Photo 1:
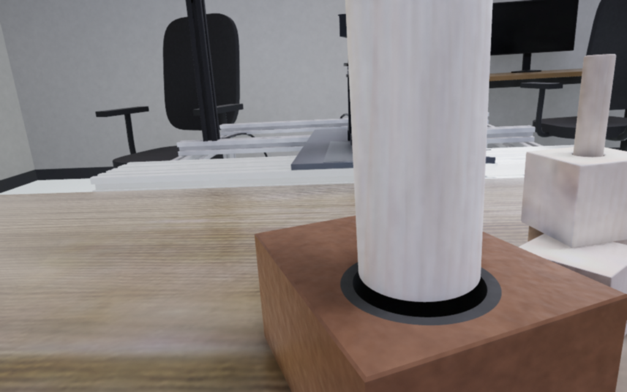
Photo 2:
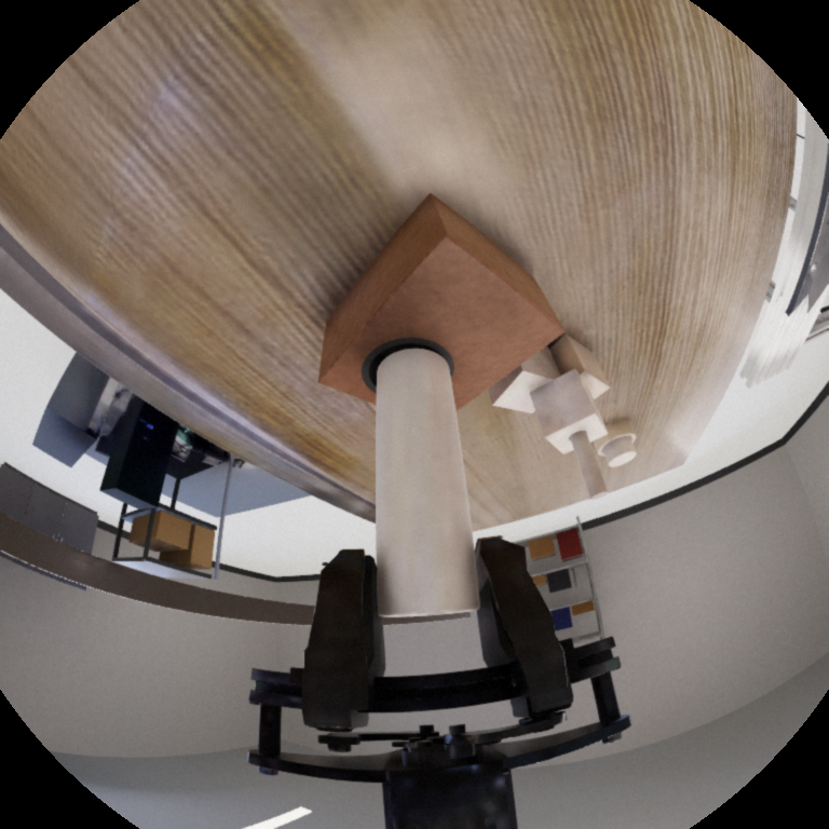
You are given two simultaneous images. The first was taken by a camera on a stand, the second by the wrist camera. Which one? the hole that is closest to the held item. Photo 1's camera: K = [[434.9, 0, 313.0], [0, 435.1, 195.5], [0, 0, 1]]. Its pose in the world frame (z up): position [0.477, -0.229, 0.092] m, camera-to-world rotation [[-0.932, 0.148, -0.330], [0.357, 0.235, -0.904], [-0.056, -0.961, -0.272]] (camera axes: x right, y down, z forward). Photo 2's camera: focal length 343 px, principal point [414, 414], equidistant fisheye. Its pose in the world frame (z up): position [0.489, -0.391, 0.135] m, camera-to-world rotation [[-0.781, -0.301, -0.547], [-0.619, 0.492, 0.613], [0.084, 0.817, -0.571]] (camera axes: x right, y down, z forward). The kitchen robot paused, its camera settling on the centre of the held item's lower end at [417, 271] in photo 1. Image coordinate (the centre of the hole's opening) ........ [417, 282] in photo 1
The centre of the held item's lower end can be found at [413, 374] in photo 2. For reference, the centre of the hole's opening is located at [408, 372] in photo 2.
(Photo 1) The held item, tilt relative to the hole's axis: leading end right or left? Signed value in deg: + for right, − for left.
0
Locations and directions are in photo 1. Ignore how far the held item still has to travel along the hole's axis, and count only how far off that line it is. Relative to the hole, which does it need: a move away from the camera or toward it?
toward
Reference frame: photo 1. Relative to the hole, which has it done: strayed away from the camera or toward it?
away
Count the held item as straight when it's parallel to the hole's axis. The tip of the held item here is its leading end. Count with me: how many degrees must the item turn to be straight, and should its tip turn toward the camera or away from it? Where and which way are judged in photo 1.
2 degrees, toward the camera.
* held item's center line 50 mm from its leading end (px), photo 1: [417, 63]
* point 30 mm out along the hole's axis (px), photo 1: [418, 163]
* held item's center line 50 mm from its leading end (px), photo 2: [421, 489]
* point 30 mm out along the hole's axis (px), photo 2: [414, 434]
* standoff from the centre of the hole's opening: 2 mm
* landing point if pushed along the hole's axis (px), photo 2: [412, 370]
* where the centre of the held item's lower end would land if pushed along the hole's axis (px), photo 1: [417, 278]
